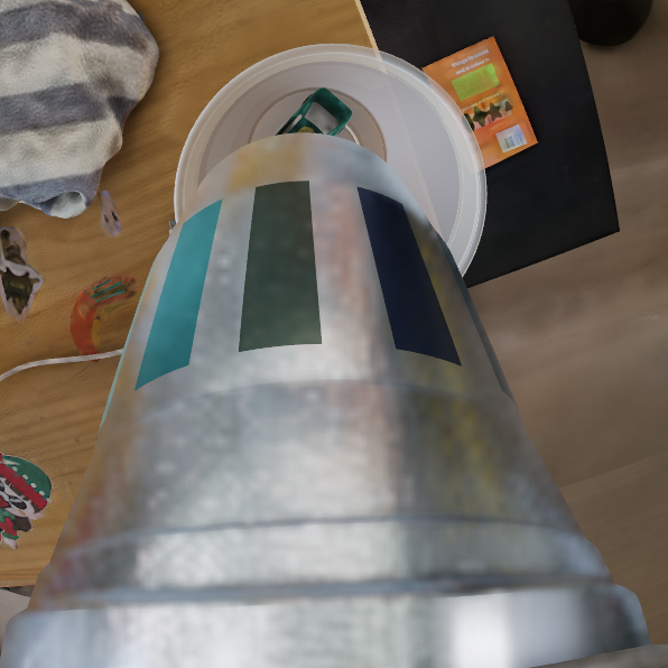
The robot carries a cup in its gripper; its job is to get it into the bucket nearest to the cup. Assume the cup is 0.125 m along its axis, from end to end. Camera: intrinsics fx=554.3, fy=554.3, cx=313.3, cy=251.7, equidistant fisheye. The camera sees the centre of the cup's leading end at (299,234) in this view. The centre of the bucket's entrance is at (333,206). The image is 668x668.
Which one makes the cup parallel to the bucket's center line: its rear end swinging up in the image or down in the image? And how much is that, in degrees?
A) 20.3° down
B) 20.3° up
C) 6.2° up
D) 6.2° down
B
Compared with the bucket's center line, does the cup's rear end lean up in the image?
no
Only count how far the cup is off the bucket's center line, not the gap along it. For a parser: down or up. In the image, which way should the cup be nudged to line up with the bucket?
down
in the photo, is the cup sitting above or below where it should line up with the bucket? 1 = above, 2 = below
1
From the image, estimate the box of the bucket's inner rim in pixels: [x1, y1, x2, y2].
[183, 53, 480, 343]
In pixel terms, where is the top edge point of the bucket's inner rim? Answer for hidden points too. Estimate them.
(334,50)
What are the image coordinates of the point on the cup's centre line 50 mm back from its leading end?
(308,371)
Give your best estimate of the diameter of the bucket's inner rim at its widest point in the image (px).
299 px
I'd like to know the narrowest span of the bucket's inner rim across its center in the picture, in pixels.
289 px
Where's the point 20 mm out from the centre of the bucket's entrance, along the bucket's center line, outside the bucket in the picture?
(337,218)
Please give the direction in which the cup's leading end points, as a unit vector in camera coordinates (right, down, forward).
[-0.06, -0.60, 0.80]
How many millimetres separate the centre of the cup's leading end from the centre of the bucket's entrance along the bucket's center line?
Unclear from nearly end-on: about 36 to 56 mm. A side view would help.
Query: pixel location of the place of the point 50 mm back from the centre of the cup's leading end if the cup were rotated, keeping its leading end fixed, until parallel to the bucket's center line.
(301,301)
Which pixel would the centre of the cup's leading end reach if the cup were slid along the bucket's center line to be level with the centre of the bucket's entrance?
(298,202)
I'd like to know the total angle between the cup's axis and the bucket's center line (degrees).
20.3°
